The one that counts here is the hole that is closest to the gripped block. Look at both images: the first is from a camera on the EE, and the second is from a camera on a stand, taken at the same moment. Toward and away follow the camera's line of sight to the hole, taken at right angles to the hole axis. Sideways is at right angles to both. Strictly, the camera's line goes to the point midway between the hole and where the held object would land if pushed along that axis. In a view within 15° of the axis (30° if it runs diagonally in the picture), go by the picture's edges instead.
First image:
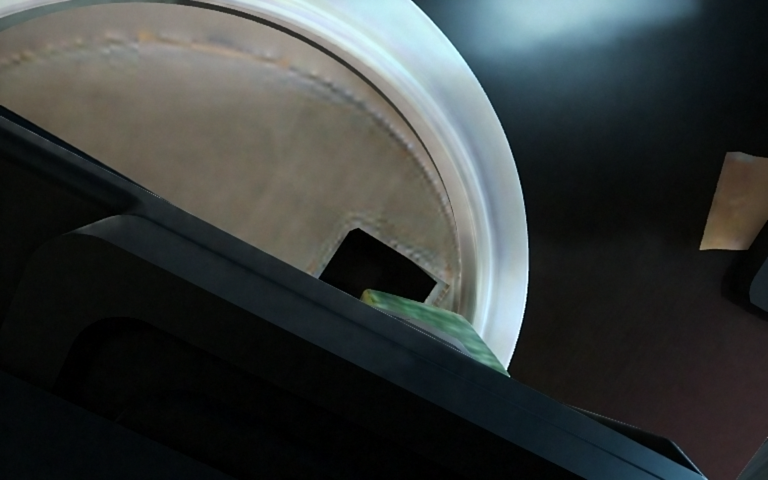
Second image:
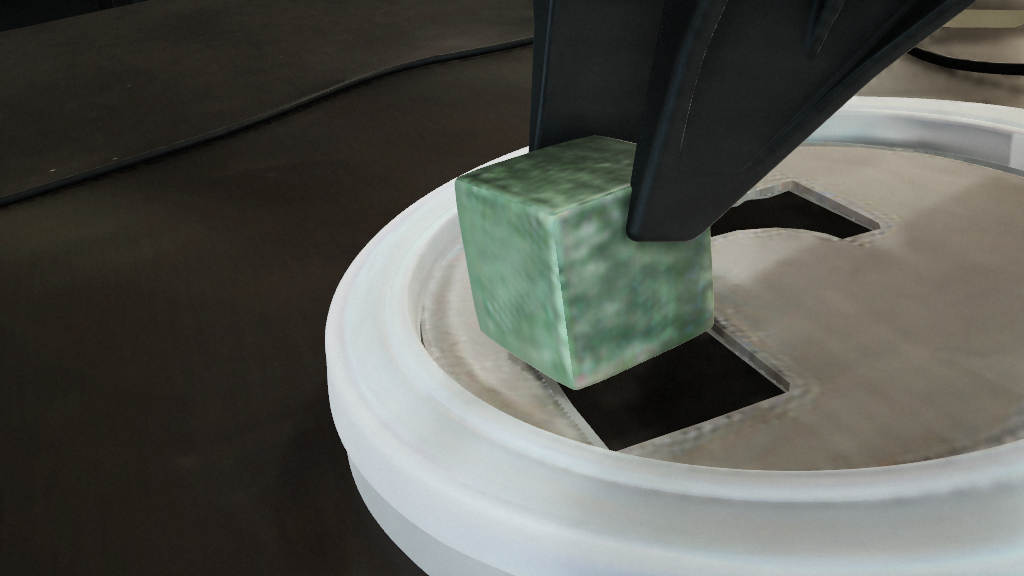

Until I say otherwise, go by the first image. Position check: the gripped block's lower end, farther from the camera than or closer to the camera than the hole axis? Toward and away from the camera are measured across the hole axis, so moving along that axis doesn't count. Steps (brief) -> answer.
The first image: leading end at (392, 348), hole at (367, 311)
The second image: leading end at (593, 332), hole at (648, 368)
Let g be the gap along the axis, d the offset away from the first image's camera, and s the offset to the right in the first image
s ≈ 0.6 mm
In the first image it looks 11.7 mm out along the axis: 0.52 g + 0.85 d = 11.7
In the second image it looks 6.9 mm out along the axis: 0.84 g + 0.02 d - 0.55 s = 6.9
Solving: g = 8.4 mm, d = 8.6 mm
So: farther
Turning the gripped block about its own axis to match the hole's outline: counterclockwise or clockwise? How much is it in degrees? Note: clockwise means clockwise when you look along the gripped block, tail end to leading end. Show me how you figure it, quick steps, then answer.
Across its leading end, its midline runs from (371, 395) to (415, 299)
Matched to the hole, that would run from (360, 392) to (426, 303)
So it's rolled about 13° counterclockwise
So: 13 degrees clockwise
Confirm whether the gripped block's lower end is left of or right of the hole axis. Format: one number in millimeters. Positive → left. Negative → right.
-0.6
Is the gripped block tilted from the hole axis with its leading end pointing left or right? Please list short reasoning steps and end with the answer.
Leading end at (392, 348)
10 mm back along its center line: (403, 370)
If it were straight, that would be at (405, 369)
The difference has a component of 2.5 px left
At about 4.11 px/mm, that's 2.5 / 4.11 = 0.6 mm
Its tail end leans asin(0.6 / 10) = 3° that way, so its leading end points right
So: right
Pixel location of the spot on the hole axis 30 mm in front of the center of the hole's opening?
(404, 372)
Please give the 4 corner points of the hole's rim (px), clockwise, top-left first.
(353, 224), (452, 283), (379, 388), (274, 341)
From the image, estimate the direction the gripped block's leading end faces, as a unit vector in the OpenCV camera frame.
[-0.25, -0.35, 0.90]
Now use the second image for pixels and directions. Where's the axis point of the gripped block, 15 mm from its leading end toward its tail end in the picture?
(584, 251)
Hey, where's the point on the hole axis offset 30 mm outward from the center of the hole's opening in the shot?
(632, 210)
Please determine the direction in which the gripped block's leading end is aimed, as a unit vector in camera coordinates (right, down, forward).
[0.14, 0.90, 0.40]
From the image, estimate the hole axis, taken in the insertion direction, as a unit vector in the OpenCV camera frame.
[0.15, 0.88, 0.46]
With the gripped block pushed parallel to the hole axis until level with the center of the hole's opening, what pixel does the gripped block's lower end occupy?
(599, 373)
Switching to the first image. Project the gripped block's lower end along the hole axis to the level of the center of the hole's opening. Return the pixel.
(383, 333)
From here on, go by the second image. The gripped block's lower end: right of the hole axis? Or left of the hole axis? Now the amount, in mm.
8.6 mm left
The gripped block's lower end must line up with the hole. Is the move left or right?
right
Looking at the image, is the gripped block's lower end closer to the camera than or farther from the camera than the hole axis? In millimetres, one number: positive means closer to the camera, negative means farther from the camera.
0.0
